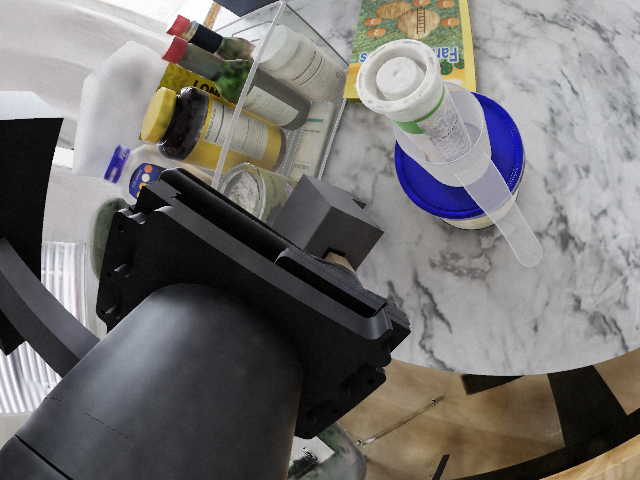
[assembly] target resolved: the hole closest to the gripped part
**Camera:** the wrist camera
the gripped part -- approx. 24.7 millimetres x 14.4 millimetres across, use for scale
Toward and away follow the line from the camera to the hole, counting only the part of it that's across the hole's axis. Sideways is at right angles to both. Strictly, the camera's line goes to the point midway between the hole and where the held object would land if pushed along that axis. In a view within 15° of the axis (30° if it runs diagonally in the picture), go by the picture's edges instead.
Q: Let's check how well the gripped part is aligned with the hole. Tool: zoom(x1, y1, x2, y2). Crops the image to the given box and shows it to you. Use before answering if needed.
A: zoom(280, 220, 380, 320)
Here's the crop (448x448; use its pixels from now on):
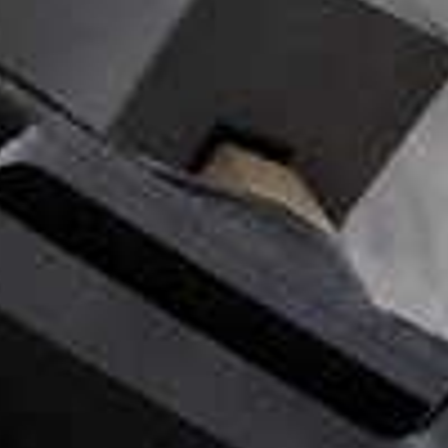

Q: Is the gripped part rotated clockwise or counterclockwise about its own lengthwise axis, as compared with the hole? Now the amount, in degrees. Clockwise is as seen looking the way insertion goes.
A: clockwise, 1°

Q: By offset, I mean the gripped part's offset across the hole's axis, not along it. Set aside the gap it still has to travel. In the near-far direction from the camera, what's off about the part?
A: It's too far from the camera.

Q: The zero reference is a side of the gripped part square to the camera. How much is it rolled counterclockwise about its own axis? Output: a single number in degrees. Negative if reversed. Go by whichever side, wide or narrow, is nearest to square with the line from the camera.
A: 32

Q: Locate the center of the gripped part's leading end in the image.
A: (214, 216)

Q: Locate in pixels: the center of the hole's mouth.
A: (211, 202)

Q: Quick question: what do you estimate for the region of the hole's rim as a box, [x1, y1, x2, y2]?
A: [125, 121, 296, 275]

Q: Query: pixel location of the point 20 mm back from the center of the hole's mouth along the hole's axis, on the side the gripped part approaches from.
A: (262, 286)

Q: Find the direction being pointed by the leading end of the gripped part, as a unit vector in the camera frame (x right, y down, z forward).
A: [-0.32, -0.52, 0.79]

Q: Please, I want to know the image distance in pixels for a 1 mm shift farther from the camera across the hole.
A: 4.5

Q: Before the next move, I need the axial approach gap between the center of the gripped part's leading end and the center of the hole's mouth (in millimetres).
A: 1 mm

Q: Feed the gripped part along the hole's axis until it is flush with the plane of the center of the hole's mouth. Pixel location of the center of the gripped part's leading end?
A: (211, 210)
